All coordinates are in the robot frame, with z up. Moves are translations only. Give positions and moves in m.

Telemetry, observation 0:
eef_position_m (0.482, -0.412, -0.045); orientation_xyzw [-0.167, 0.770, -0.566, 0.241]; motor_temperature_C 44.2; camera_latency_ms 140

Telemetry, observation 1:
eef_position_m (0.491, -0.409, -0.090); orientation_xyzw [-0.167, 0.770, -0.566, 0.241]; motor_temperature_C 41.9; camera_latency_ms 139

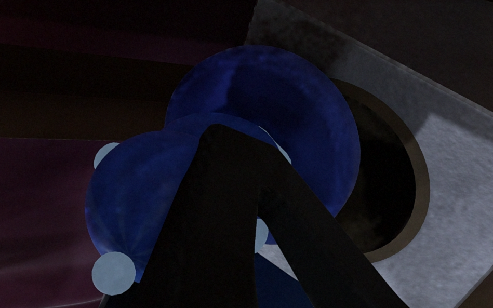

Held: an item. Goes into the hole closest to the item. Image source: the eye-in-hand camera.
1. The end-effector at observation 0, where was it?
(0.482, -0.412, -0.045)

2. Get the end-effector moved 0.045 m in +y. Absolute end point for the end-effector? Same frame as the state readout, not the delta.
(0.491, -0.364, -0.090)
